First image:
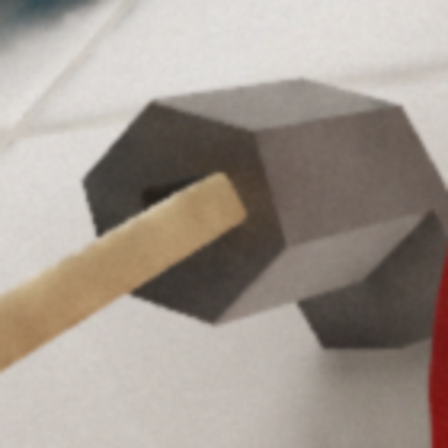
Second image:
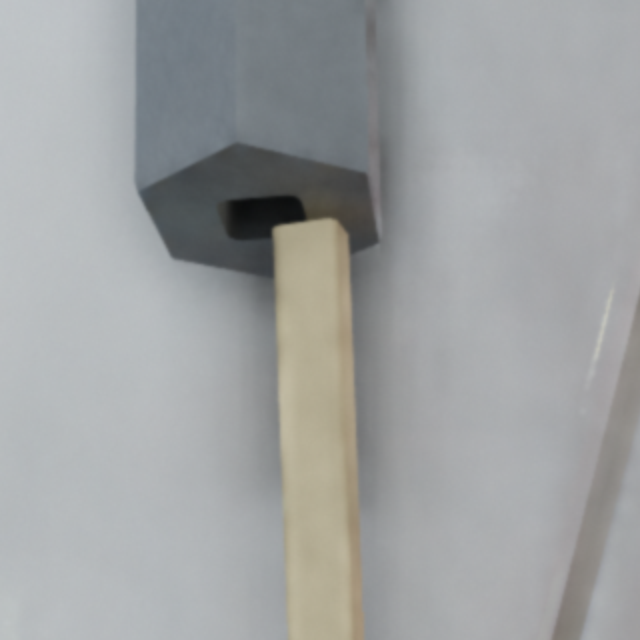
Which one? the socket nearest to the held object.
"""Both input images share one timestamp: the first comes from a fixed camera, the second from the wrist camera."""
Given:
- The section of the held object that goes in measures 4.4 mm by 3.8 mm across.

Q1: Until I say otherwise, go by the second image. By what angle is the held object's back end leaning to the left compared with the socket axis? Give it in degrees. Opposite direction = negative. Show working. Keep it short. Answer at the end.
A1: Leading end at (311, 232)
20 mm back along its center line: (322, 538)
If it were straight, that would be at (316, 528)
The difference has a component of 7.4 px to the right
At about 15.6 px/mm, that's 7.4 / 15.6 = 0.5 mm
Its back end leans asin(0.5 / 20) = 1° that way, so its leading end points to the left
=> -1
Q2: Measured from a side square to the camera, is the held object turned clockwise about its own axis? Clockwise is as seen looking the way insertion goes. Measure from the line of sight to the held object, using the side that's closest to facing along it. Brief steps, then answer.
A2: Across its leading end, its midline runs from (279, 237) to (343, 228)
Square to the camera, that would run from (277, 233) to (344, 231)
So it's rolled about 17° anticlockwise
=> No
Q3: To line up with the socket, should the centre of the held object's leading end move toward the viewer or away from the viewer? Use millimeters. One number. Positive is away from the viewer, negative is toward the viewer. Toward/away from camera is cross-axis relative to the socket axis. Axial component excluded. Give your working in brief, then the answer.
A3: The second image: leading end at (311, 232), socket at (263, 218)
The first image: leading end at (211, 205), socket at (180, 212)
Let g be the gap along the axis, d the offset away from the second image's camera, and s the offset to the right in the second image
s ≈ 3.1 mm
In the second image it looks 0.8 mm out along the axis: 0.86 g + 0.5 d - 0.01 s = 0.8
In the first image it looks 0.0 mm across the axis (down is positive): 0.99 d + 0.13 s = 0.0
Solving: g = 1.2 mm, d = -0.4 mm
=> +0.4
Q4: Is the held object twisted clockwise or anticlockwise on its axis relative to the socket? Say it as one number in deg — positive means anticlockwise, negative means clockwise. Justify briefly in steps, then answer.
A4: Across its leading end, its midline runs from (279, 237) to (343, 228)
Matched to the socket, that would run from (277, 235) to (344, 230)
So it's rolled about 9° anticlockwise
=> +9
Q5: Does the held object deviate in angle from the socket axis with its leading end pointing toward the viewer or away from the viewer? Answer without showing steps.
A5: Toward
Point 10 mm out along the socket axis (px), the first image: (112, 227)
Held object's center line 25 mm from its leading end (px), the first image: (46, 304)
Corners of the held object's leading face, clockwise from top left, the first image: (174, 193), (223, 170), (249, 218), (199, 240)
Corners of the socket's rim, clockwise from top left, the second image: (213, 201), (299, 194), (311, 235), (229, 241)
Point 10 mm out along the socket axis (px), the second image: (265, 362)
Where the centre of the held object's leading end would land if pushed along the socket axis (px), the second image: (310, 215)
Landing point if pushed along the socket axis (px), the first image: (219, 204)
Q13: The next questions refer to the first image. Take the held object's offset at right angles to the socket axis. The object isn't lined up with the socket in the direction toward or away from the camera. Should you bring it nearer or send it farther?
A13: Farther
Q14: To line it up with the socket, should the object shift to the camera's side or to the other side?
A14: the other side
